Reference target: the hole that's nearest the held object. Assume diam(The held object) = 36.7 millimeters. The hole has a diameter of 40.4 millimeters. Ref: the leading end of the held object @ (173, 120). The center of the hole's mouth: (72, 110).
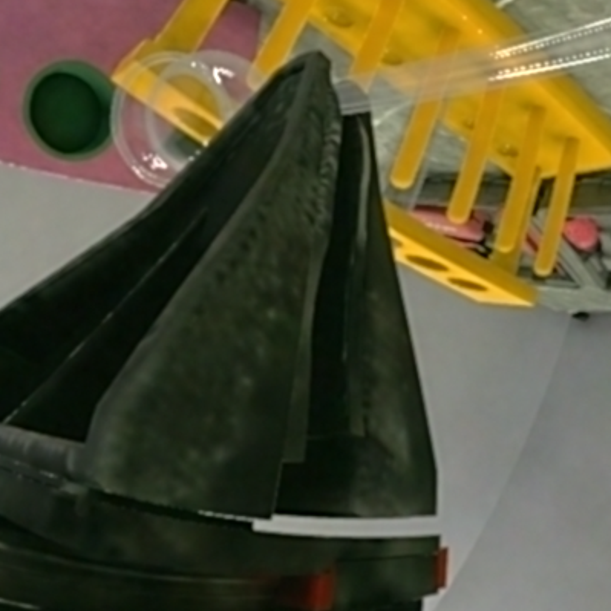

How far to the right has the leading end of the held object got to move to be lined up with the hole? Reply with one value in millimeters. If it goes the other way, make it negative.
-3
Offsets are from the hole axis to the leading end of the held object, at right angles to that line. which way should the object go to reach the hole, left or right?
left
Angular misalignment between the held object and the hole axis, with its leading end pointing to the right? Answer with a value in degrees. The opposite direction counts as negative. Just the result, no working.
-7
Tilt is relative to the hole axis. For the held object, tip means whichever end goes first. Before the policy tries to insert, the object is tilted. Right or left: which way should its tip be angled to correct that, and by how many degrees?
Right, 7 degrees
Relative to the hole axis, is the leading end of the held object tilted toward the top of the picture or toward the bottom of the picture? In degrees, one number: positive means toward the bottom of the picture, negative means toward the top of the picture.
1
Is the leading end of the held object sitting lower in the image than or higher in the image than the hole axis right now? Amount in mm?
Lower, 8 mm
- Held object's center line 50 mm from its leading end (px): (302, 102)
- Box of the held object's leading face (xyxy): [110, 53, 229, 188]
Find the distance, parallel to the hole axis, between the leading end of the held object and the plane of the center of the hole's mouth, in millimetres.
Hard to tell when looking along the axis: roughly 96 to 122 mm. A side view would help.
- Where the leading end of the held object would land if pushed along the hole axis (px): (79, 129)
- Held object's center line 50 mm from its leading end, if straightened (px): (278, 106)
